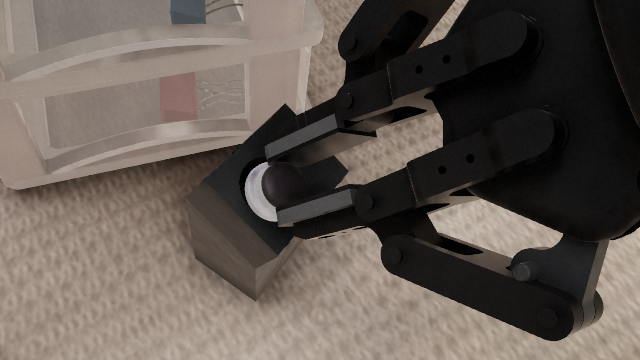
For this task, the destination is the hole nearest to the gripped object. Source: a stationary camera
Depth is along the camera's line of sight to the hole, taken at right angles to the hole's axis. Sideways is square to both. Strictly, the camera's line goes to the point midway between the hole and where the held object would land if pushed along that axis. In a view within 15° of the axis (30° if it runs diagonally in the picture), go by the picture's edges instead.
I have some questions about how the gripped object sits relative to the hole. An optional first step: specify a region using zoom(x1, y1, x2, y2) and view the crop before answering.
zoom(160, 140, 310, 290)
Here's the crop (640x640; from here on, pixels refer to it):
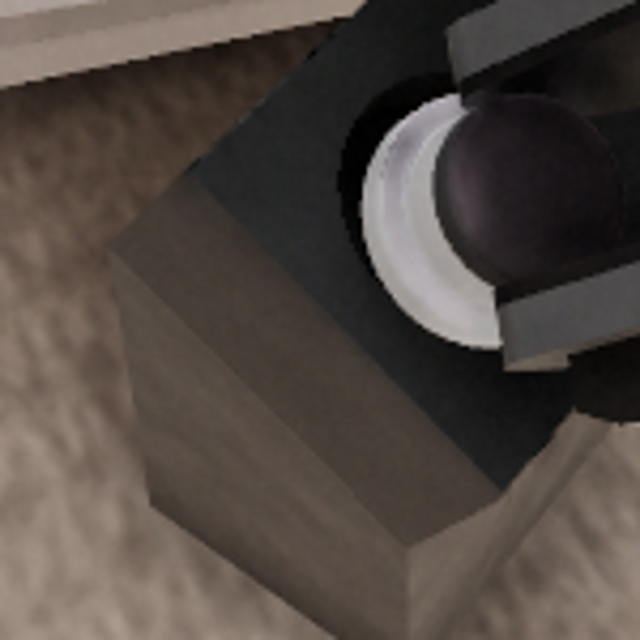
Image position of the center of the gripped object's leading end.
x=472, y=225
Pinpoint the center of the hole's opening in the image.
x=467, y=201
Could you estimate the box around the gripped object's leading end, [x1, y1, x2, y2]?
[357, 104, 581, 350]
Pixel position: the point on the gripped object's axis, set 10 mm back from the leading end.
x=526, y=197
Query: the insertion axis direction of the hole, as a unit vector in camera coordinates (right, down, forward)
[-0.50, 0.34, 0.79]
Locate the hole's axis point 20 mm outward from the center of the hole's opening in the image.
x=568, y=125
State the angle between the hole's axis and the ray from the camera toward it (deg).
33
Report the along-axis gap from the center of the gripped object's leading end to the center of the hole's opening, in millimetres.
4.3
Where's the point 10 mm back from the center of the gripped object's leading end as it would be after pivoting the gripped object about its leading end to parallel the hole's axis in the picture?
x=523, y=189
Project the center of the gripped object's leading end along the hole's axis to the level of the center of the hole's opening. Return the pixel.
x=452, y=240
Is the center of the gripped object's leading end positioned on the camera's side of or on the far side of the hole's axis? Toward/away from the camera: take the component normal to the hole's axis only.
camera's side
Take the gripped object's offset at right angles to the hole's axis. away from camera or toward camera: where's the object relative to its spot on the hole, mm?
toward camera, 3.9 mm
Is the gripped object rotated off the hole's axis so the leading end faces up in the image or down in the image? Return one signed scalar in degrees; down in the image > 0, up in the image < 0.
-4
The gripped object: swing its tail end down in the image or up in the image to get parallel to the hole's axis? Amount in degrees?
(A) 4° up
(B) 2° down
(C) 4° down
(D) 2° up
A
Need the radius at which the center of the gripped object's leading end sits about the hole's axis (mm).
4.4
